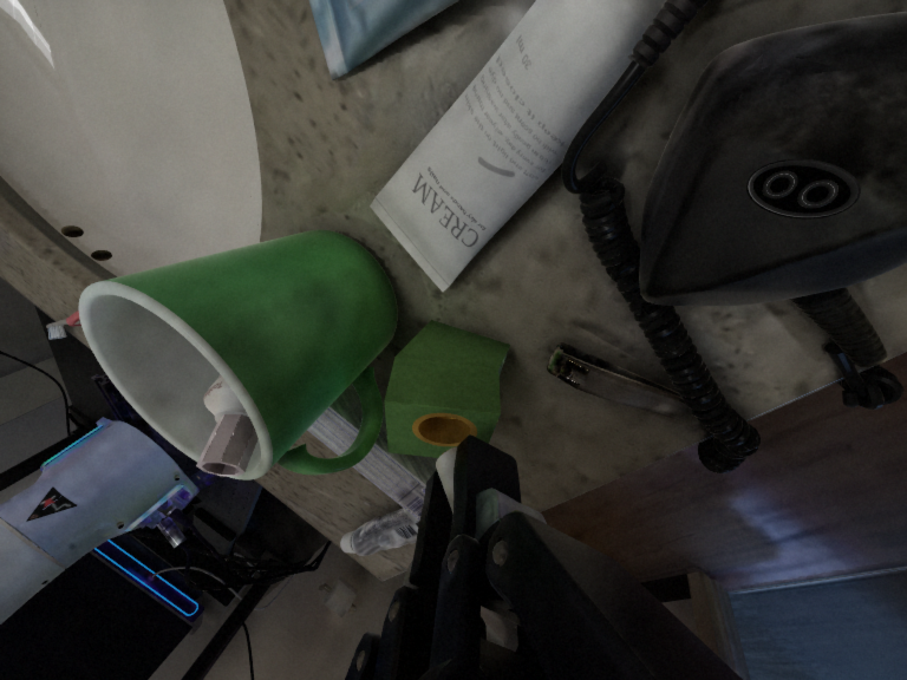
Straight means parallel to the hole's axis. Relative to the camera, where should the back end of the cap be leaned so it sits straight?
Away from the camera
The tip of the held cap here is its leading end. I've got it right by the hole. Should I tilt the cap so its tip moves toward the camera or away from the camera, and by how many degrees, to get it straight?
Tip toward the camera, 4.3°
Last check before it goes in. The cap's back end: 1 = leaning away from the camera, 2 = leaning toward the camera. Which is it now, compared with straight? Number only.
2
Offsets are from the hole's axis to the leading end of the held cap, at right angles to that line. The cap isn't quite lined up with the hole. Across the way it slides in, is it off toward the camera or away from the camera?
away
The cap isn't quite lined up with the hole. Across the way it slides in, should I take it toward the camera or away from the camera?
toward
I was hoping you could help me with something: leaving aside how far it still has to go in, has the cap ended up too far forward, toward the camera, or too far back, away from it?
back
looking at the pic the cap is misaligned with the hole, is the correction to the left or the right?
to the left
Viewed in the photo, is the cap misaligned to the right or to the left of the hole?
Right
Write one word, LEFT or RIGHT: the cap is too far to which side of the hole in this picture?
RIGHT
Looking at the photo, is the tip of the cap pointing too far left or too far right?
It's pointing too far left.
